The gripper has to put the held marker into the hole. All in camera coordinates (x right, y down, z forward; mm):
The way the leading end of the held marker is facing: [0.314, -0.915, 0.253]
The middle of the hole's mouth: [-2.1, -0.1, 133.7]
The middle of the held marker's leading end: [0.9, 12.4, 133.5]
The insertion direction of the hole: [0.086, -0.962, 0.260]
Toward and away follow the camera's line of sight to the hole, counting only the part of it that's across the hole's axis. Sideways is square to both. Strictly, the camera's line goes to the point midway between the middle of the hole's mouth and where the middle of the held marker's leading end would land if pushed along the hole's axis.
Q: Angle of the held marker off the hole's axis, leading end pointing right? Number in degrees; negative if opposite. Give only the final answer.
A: 13
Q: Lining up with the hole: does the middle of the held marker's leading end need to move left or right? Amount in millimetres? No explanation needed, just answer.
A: 4.1 mm left
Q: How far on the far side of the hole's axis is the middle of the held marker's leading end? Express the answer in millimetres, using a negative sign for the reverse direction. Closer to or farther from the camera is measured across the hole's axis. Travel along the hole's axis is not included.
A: 2.9
